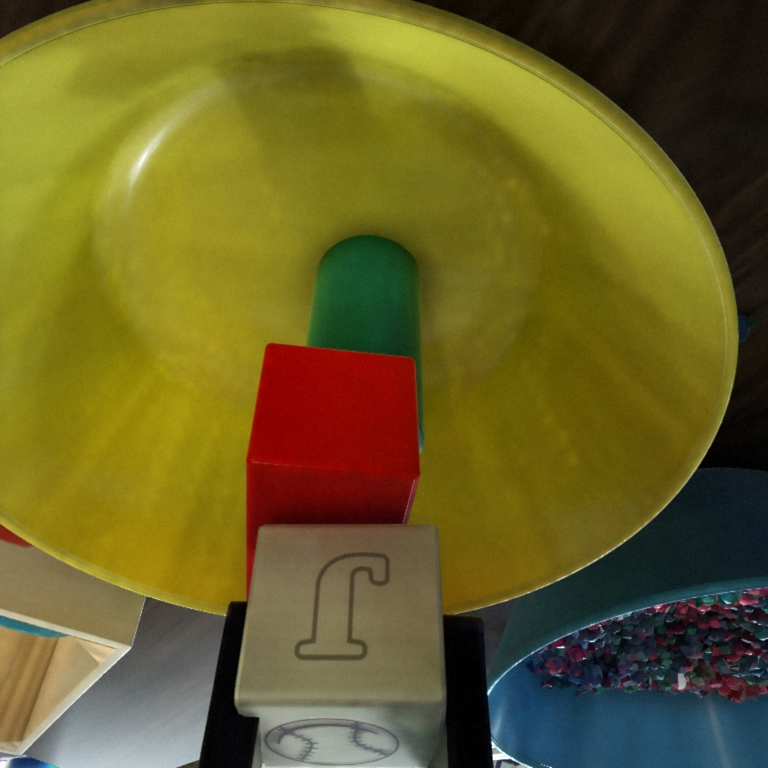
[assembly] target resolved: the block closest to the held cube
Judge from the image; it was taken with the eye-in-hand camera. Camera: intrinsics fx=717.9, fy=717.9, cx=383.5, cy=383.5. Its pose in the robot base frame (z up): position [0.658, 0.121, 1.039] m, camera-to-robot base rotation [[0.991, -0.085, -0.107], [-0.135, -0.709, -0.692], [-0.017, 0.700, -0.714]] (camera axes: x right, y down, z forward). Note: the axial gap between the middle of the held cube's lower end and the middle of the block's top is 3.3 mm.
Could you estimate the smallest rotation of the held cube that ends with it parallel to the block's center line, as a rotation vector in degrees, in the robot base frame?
[-1, 0, 0]
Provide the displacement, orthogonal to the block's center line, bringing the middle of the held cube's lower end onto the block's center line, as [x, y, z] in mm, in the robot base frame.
[-7.2, -4.4, 0.0]
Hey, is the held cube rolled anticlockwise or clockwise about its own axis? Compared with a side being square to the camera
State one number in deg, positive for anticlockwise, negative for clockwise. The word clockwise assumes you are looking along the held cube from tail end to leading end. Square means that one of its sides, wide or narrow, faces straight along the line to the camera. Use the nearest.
+5
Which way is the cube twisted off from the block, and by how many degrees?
Counterclockwise, 9°
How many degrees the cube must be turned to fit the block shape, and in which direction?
9° clockwise
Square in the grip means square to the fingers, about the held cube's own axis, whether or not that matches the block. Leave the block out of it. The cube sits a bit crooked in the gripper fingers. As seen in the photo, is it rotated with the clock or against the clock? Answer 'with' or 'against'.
against
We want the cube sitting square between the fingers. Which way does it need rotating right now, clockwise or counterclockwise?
It needs rotating clockwise, by 7°.
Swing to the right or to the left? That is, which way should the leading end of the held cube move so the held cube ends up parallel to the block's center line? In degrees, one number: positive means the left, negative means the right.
0
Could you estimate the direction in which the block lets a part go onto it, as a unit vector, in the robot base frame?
[0.00, 0.00, -1.00]
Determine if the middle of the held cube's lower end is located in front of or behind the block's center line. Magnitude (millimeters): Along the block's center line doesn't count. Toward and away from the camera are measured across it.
In front, 5.8 mm
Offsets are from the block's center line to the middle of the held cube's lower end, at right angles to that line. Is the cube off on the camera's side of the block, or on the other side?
the camera's side
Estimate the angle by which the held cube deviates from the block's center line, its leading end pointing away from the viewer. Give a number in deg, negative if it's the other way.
-1
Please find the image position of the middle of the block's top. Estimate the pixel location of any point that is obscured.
x=320, y=564
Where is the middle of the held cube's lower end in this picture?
x=353, y=565
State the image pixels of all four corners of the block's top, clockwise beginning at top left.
x=244, y=458, x=422, y=476, x=376, y=641, x=244, y=631
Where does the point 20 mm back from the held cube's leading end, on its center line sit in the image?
x=347, y=673
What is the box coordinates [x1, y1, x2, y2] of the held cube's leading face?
[259, 519, 438, 604]
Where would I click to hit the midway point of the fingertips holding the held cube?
x=352, y=627
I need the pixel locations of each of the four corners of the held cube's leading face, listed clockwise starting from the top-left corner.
x=259, y=520, x=438, y=519, x=433, y=604, x=281, y=604
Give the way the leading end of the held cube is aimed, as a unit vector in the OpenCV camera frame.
[0.01, -0.71, 0.70]
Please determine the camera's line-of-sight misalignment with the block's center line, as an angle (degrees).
59°
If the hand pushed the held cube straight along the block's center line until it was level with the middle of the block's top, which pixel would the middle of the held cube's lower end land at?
x=353, y=550
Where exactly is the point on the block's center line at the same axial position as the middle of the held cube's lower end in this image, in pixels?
x=319, y=580
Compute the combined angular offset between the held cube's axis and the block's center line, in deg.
1°
